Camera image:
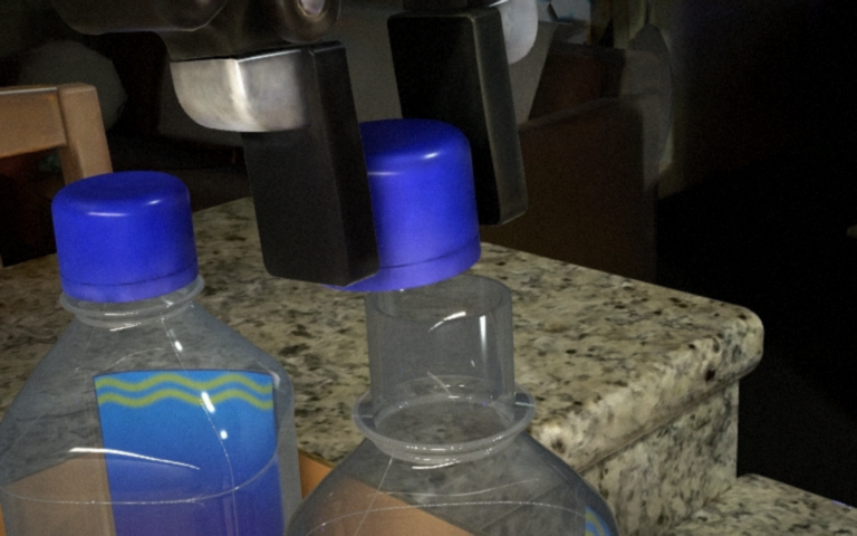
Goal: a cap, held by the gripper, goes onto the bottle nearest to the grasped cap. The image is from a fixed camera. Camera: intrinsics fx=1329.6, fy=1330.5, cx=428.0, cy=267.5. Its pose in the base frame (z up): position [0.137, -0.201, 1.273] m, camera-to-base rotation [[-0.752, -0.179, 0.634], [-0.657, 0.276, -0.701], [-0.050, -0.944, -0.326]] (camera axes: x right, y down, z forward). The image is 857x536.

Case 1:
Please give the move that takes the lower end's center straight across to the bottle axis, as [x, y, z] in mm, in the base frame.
[-8.1, -2.1, 0.0]

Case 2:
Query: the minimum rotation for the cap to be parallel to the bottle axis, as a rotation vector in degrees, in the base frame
[2, -2, 0]

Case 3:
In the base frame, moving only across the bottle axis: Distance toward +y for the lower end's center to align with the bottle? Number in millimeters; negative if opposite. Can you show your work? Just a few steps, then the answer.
Move to the right ≈ 7.4 mm, along [-0.73, -0.68, 0.00]
Move further from the camera ≈ -4.0 mm, along [0.68, -0.73, 0.00]
y: 7.4 × -0.68 + -4.0 × -0.73 = -2.1 mm
Final answer: -2.1

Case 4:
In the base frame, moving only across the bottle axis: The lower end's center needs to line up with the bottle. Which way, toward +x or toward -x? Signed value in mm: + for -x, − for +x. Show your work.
Move to the right ≈ 7.4 mm, along [-0.73, -0.68, 0.00]
Move further from the camera ≈ -4.0 mm, along [0.68, -0.73, 0.00]
x: 7.4 × -0.73 + -4.0 × 0.68 = -8.1 mm
Final answer: 8.1

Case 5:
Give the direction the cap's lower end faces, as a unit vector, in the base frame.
[-0.03, -0.03, -1.00]

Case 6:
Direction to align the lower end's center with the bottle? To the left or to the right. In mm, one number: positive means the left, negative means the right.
-7.4

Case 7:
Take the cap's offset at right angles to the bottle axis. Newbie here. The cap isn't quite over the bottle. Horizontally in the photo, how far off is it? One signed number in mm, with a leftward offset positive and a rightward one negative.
+7.4 mm

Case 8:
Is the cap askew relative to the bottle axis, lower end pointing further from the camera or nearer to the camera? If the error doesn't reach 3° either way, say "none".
none

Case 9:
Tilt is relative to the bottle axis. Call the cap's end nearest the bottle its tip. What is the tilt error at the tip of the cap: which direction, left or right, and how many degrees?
Right, 3°

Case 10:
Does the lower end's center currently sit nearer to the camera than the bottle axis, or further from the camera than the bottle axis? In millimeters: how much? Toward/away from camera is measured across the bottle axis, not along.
4.0 mm further

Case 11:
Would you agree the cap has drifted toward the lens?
No

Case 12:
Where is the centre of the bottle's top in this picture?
(438, 297)

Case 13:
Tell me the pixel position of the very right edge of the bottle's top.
(512, 292)

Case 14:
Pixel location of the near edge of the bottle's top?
(441, 324)

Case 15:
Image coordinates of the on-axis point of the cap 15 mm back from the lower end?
(383, 177)

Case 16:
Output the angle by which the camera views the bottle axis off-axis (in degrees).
70

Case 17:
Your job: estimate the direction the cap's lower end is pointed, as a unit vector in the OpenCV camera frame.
[0.09, 0.94, 0.33]

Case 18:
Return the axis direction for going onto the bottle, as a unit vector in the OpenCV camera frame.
[0.05, 0.94, 0.33]

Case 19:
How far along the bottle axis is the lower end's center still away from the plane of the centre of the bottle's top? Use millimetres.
5.6 mm

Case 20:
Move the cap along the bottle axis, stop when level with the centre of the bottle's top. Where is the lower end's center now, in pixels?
(394, 291)

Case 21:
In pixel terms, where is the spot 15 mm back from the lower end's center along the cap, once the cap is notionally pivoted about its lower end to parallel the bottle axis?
(387, 177)
